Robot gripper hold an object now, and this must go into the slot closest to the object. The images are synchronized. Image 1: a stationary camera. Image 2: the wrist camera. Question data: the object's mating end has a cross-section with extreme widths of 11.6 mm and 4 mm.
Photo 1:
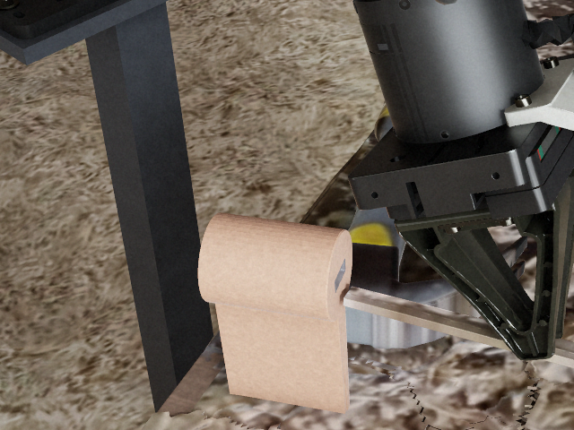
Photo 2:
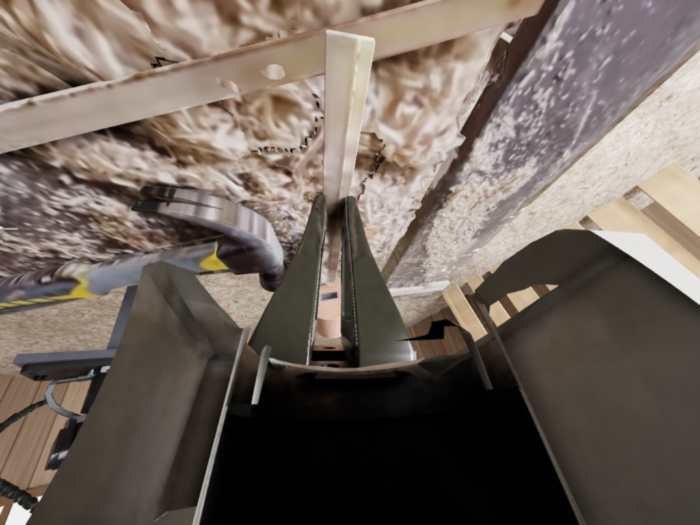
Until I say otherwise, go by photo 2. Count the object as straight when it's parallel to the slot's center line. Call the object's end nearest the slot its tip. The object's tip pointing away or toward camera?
toward
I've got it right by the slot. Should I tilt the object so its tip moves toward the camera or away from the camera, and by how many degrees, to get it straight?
Tip away from the camera, 3°
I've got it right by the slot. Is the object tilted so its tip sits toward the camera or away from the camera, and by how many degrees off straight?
Tip toward the camera, 3°
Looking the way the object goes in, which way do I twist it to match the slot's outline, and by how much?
Counterclockwise, 12°
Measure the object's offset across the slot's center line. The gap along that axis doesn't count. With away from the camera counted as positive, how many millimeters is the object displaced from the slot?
10 mm
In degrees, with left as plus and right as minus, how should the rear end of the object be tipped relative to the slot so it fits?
+6°
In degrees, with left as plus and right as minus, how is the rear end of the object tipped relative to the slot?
-6°
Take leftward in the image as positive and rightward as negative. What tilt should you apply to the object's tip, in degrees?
-6°
